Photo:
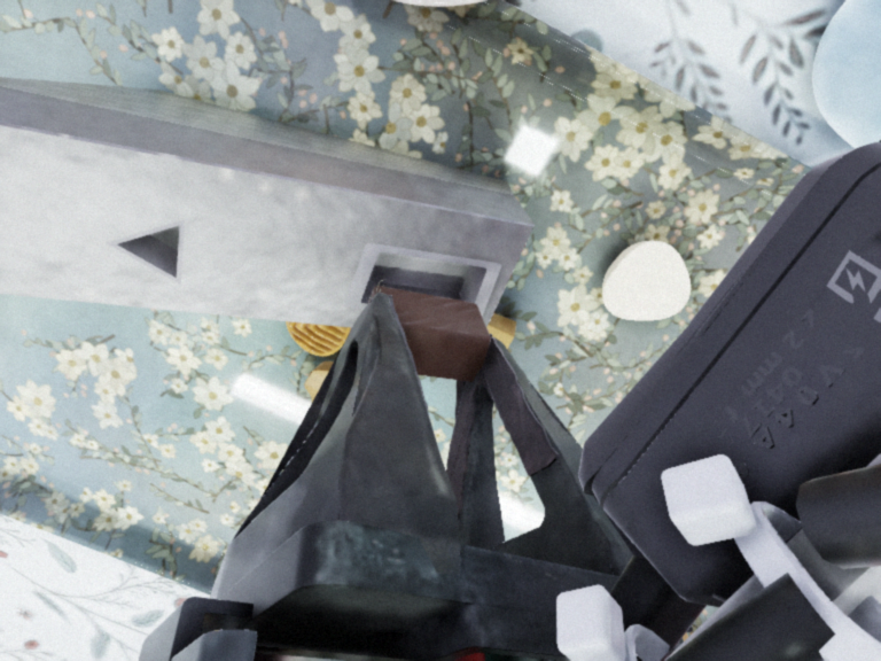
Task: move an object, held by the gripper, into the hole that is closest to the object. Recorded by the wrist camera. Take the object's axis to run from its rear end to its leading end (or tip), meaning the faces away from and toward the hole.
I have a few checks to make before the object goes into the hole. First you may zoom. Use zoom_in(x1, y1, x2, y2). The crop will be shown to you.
zoom_in(320, 130, 620, 430)
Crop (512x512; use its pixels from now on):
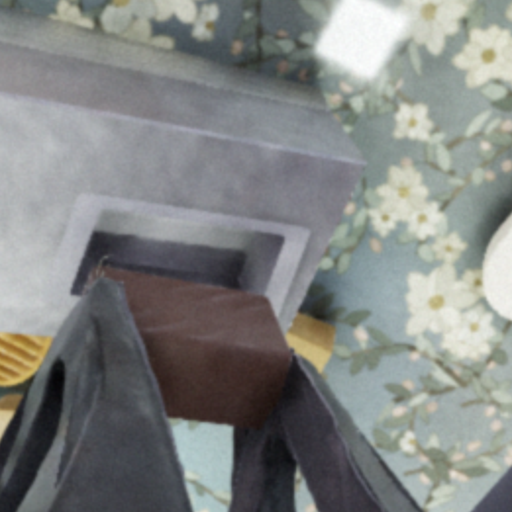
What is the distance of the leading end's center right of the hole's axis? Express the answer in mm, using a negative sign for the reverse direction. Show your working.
Leading end at (170, 311), hole at (181, 265)
Gap along the axis ≈ 10.9 mm
Pushed straight in, it lands at (157, 274)
Its miss has a component of 25.8 px left
Scale that way ≈ 5.39 px/mm
Offset = 25.8 / 5.39 = 4.8 mm
So: -4.8
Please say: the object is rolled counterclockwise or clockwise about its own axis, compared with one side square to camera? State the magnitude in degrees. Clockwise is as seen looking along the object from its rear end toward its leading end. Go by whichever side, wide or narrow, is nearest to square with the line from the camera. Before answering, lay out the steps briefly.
Across its leading end, its midline runs from (77, 295) to (257, 325)
Square to the camera, that would run from (78, 335) to (261, 287)
So it's rolled about 29° clockwise
So: 29° clockwise
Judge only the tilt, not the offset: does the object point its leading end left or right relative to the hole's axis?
Right
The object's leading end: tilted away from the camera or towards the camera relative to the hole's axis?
Away
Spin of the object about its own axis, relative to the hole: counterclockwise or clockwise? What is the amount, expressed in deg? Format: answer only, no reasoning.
0°
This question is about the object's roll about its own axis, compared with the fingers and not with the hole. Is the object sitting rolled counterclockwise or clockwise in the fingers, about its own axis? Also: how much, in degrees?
14° counterclockwise
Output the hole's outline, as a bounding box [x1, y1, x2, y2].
[69, 206, 291, 316]
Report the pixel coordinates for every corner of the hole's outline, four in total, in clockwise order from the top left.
(96, 206), (291, 236), (256, 316), (69, 295)
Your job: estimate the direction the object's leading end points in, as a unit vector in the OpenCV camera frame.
[-0.17, -0.57, 0.80]
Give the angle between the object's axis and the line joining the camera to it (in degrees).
34
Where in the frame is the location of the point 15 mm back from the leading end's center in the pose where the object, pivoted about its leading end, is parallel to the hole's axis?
(189, 366)
